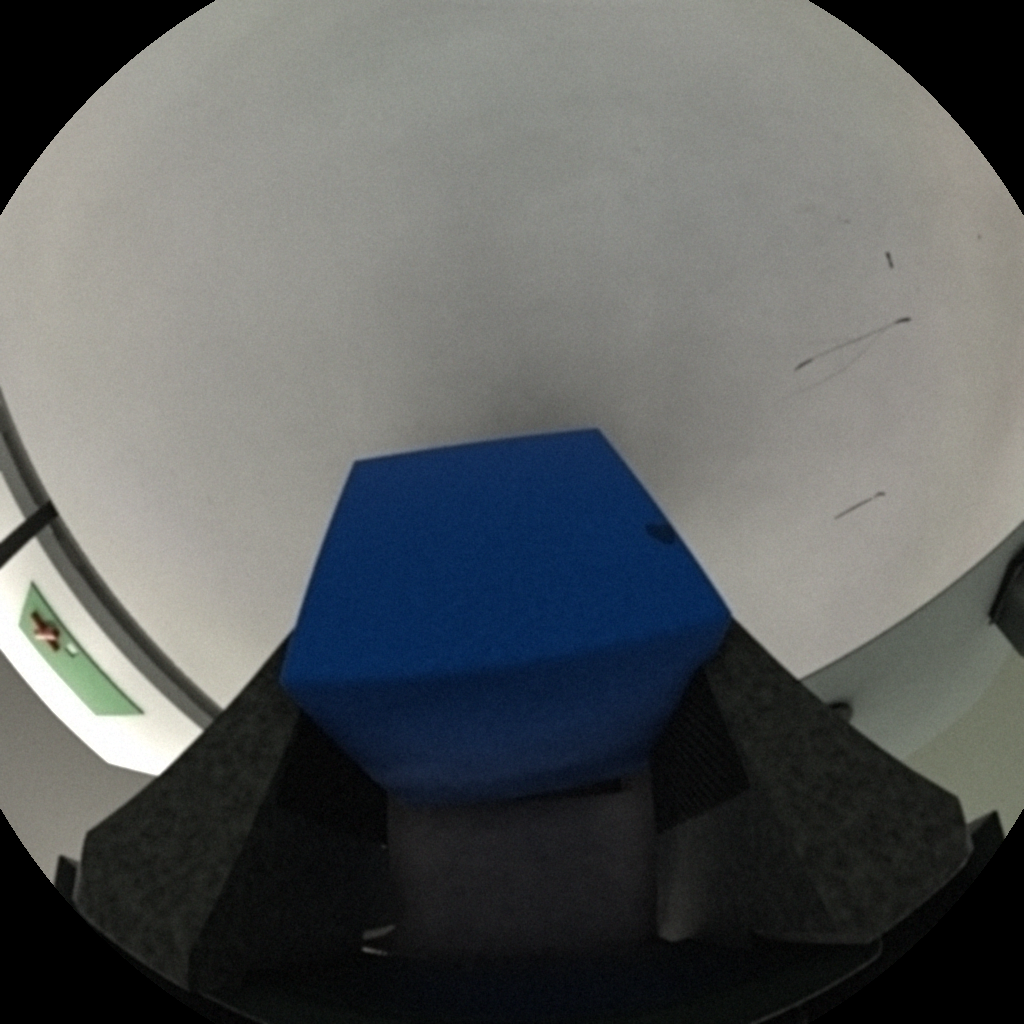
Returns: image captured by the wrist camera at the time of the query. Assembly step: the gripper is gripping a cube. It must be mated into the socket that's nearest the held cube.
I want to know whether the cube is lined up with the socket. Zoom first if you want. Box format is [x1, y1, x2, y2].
[240, 380, 800, 940]
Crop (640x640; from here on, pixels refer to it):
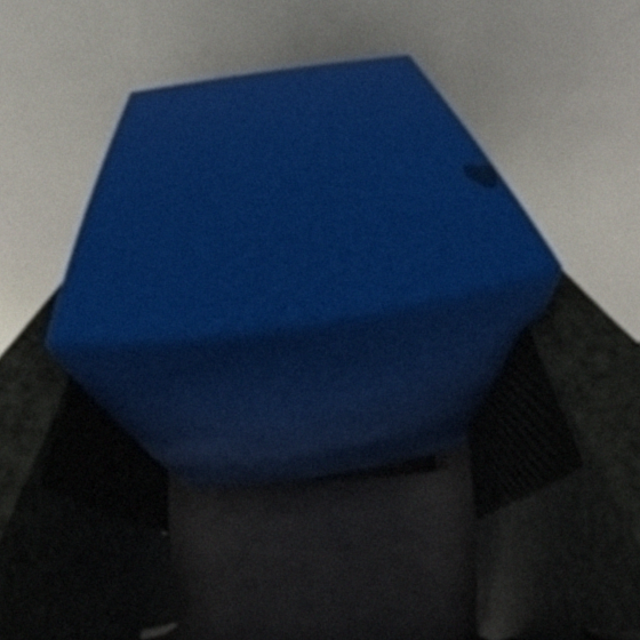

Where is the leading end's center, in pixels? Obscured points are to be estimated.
(311,358)

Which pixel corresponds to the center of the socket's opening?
(324,379)

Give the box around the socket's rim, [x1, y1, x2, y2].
[202, 294, 450, 474]

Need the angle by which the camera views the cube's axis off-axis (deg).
29.5

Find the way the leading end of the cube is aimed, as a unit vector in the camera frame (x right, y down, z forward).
[0.07, 0.81, 0.58]

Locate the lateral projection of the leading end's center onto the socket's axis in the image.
(320,337)

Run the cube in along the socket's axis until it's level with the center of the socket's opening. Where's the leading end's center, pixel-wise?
(317,398)

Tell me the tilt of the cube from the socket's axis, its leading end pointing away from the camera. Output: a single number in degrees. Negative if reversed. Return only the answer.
6.4

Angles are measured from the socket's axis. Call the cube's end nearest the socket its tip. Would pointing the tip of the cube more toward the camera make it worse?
No

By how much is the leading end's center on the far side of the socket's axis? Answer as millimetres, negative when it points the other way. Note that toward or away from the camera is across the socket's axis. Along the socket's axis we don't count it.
-5

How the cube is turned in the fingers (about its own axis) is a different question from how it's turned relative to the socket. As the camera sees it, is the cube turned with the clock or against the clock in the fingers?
against

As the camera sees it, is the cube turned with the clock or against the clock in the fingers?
against

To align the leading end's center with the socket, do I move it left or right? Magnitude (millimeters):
2 mm right

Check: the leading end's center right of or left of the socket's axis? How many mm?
2 mm left

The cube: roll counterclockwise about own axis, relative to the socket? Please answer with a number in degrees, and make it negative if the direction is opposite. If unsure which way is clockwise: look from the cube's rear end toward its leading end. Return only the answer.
8.4

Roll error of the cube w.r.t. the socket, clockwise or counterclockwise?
counterclockwise
